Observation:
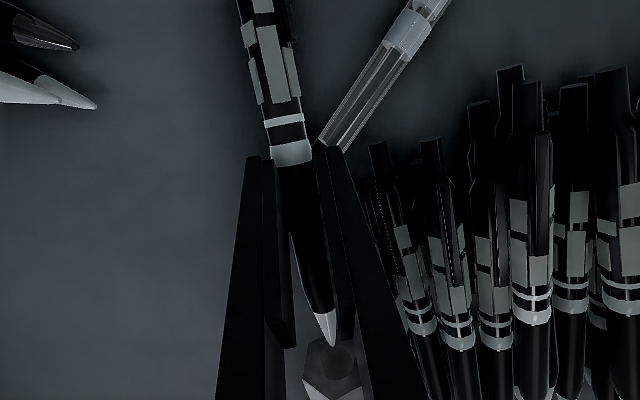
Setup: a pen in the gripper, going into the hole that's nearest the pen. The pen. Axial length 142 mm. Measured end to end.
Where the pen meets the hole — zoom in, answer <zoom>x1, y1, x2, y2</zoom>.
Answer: <zoom>230, 190, 440, 400</zoom>
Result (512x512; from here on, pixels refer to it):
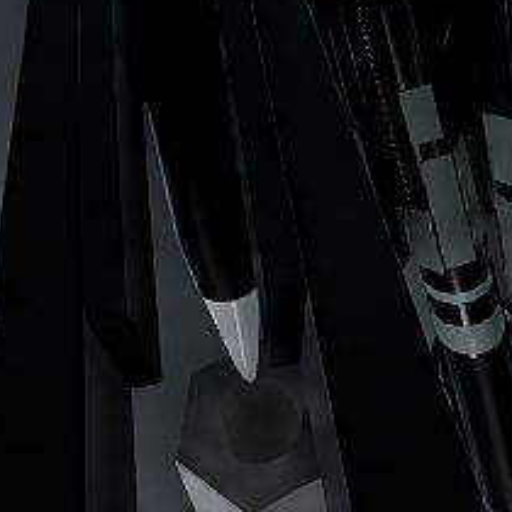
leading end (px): [250, 378]
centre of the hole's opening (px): [258, 418]
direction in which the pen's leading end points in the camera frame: [0.19, 0.95, 0.23]
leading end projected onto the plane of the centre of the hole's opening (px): [252, 385]
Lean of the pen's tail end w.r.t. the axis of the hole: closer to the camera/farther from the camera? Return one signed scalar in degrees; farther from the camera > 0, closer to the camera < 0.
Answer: +20
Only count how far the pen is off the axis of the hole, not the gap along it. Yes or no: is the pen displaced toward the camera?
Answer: No
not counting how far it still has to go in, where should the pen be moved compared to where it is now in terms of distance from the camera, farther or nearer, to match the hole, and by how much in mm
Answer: nearer, 4.6 mm
